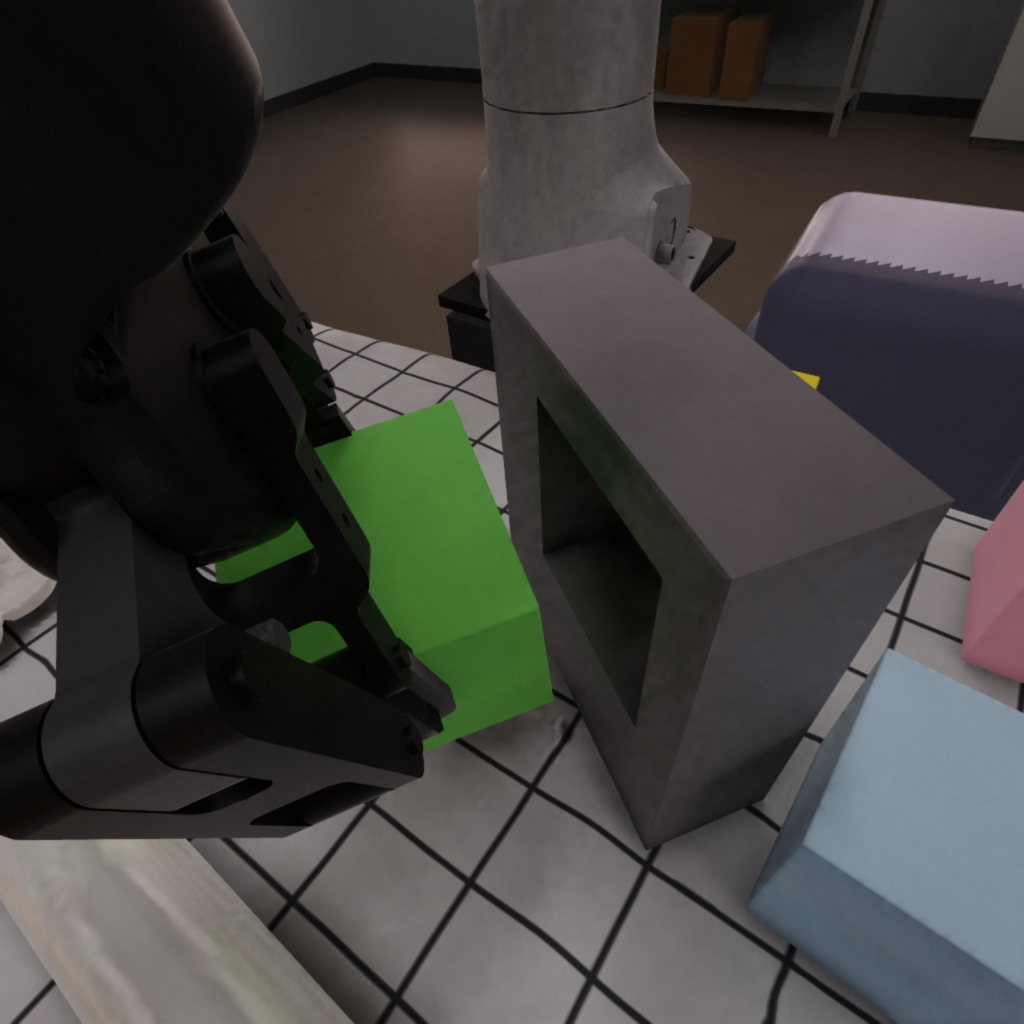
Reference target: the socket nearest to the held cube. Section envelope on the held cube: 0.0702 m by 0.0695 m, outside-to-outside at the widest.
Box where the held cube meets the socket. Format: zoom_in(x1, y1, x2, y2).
zoom_in(210, 200, 820, 810)
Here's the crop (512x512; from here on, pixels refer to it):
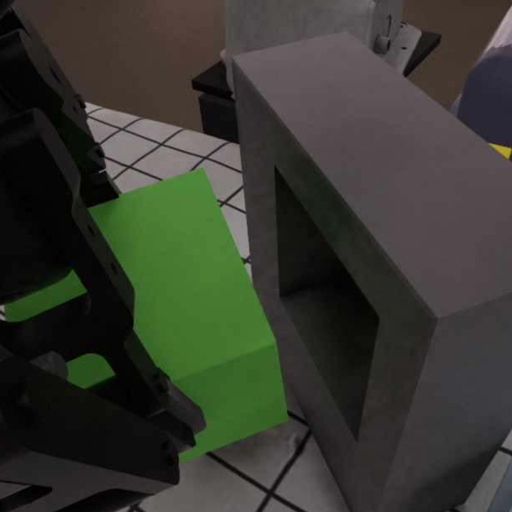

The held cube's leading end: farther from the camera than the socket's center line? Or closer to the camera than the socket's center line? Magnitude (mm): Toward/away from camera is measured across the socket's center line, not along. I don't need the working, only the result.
5 mm farther

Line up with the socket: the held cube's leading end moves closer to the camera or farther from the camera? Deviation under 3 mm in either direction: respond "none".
Closer

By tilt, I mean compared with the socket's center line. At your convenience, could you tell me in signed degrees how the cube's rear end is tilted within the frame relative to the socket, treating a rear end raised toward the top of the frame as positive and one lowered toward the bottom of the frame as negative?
-2°

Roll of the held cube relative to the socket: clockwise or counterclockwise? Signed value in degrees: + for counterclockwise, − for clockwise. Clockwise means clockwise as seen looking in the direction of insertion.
-9

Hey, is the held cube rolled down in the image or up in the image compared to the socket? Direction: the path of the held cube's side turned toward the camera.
Down

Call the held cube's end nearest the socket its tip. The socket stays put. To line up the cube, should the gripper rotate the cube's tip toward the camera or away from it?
Rotate the tip 6° away from the camera.

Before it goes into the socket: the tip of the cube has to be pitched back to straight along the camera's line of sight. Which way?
Away from the lens

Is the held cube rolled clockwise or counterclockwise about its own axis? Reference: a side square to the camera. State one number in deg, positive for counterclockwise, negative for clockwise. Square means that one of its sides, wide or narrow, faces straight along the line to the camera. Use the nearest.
+30

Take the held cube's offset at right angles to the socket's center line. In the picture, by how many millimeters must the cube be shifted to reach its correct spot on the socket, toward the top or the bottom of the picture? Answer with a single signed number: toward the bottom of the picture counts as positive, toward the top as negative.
+9 mm

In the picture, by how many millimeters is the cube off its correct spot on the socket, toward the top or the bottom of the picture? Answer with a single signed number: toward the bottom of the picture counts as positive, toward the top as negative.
-9 mm

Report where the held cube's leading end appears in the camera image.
[248, 299]

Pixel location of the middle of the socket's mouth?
[315, 304]

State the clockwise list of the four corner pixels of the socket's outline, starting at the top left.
[274, 164], [379, 317], [356, 443], [279, 297]

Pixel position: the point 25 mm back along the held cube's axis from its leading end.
[181, 324]

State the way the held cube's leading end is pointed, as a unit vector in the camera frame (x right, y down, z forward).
[0.94, -0.33, 0.10]

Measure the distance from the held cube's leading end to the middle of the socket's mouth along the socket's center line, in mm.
22

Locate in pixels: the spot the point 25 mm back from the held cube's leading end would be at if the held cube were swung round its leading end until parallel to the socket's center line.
[180, 321]

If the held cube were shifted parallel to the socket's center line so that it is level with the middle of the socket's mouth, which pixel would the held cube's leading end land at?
[304, 281]
